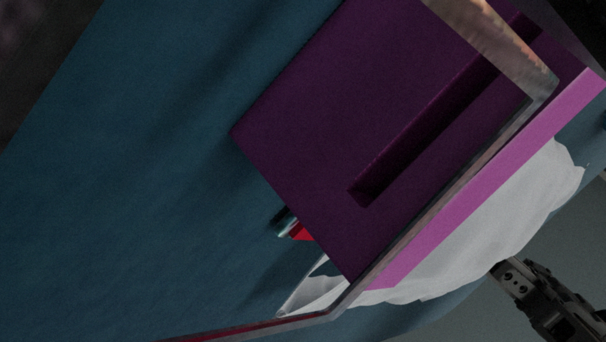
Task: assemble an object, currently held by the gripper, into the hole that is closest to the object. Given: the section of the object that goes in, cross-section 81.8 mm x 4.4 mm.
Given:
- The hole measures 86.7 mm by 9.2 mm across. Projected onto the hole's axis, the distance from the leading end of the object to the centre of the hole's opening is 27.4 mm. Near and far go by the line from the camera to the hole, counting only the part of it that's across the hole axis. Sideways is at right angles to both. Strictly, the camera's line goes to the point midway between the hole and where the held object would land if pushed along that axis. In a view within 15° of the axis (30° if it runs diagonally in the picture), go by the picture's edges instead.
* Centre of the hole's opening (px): [457, 95]
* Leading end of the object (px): [436, 205]
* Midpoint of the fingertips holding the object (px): [71, 115]
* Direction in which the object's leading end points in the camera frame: [0.51, 0.07, 0.85]
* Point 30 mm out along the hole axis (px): [426, 70]
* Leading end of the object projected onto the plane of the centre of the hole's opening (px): [463, 211]
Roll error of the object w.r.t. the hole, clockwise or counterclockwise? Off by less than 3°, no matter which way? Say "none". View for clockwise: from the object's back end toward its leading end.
none
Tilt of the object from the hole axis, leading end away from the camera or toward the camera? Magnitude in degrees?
Toward, 3°
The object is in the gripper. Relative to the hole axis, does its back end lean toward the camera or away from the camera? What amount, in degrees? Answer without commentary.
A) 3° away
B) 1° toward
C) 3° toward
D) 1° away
A
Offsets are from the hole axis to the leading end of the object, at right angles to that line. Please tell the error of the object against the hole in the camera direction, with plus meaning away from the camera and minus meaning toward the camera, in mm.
-18.2 mm
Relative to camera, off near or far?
Near
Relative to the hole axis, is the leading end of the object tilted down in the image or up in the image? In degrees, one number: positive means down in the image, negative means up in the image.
-4
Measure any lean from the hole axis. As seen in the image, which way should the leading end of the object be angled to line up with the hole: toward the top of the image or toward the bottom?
bottom
